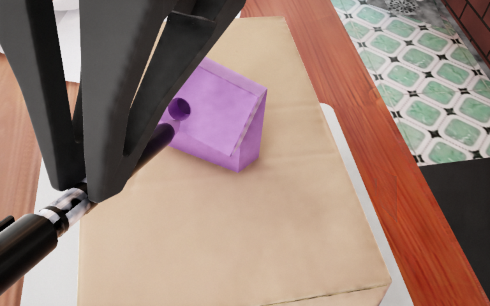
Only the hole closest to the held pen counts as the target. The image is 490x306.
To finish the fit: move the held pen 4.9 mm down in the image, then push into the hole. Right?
Not yet. That move goes the wrong way. Tilt the held pen's tail end 3° right and 3° up in the image, pivoting on its leading end. Shift the held pen 4.9 mm up in the image. Then guide it straight in.
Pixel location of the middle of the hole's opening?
[179, 109]
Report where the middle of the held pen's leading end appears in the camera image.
[180, 120]
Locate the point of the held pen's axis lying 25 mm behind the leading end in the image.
[155, 140]
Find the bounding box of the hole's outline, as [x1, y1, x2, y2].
[168, 97, 190, 121]
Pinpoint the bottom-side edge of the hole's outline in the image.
[179, 121]
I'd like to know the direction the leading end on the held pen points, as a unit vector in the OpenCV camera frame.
[0.28, -0.39, 0.88]
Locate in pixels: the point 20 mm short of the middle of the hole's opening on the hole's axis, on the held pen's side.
[161, 121]
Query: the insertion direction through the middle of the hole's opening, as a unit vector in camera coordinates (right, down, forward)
[0.23, -0.34, 0.91]
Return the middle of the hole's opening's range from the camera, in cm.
21.0 cm
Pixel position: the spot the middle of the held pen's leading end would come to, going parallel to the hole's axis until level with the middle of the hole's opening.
[180, 119]
